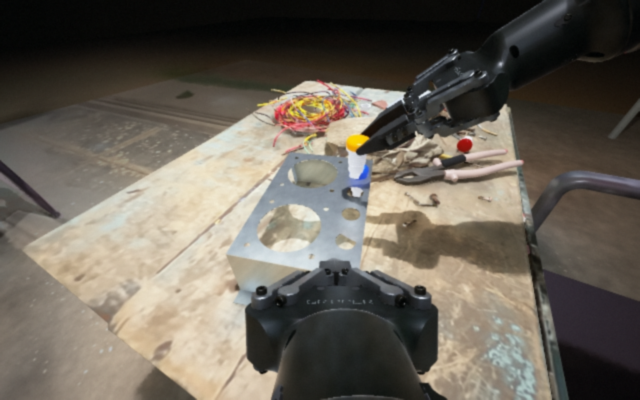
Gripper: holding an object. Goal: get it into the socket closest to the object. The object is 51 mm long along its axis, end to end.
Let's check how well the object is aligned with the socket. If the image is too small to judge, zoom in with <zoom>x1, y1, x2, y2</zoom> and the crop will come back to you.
<zoom>290, 120, 390, 220</zoom>
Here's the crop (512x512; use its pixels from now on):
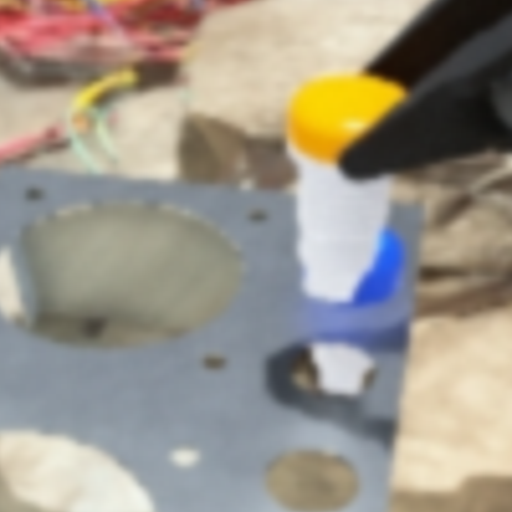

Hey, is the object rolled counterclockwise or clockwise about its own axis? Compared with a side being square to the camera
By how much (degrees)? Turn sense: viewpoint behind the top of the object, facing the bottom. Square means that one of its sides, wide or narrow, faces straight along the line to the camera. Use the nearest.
Hard to tell from this view: somewhere between 30.0° clockwise and 4.0° counterclockwise. A closer look or another angle would help.

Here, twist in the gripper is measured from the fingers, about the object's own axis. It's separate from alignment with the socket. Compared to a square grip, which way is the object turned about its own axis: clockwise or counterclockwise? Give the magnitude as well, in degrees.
Unclear from this view: somewhere between 24.0° clockwise and 10.0° counterclockwise. A closer look or another angle would help.

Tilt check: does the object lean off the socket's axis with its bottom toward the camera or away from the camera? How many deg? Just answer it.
away, 0.3°
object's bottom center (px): (334, 286)
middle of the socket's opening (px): (333, 369)
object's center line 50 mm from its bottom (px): (353, 95)
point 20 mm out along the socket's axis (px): (338, 305)
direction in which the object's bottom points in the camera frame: [0.02, 0.74, 0.67]
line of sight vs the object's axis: 54.1°
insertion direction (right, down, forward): [0.03, 0.75, 0.66]
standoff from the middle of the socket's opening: 25 mm
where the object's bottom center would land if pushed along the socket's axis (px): (327, 367)
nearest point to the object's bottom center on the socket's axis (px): (340, 287)
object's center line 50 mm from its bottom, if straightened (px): (350, 94)
